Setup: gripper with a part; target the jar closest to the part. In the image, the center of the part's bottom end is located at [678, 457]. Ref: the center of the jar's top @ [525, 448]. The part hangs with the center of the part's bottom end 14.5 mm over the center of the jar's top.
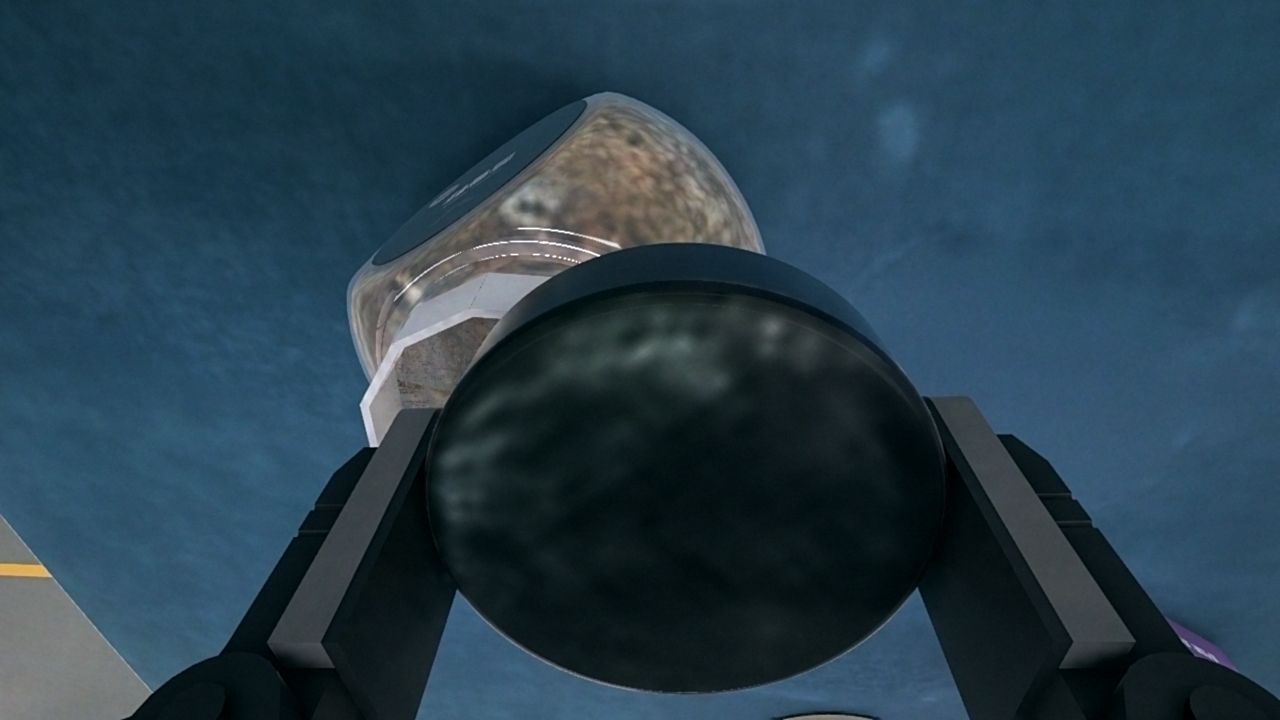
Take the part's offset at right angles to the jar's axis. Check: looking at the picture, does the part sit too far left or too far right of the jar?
Too far right
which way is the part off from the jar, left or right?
right
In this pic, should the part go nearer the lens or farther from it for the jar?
Farther
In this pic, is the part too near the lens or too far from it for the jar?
Too near
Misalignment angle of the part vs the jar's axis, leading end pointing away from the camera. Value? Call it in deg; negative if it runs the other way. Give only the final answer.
+7
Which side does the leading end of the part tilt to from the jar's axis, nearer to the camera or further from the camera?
Further
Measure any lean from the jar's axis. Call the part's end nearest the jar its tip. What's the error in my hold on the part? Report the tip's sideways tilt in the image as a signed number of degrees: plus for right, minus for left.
2°
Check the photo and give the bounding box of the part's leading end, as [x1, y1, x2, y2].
[458, 242, 907, 612]
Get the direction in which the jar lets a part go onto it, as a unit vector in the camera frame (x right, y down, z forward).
[0.03, -0.56, 0.82]
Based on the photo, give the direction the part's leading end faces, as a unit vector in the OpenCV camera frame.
[0.04, -0.46, 0.89]
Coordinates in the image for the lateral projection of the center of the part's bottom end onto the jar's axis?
[508, 512]
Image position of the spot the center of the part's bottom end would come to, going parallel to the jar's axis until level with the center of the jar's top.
[677, 395]
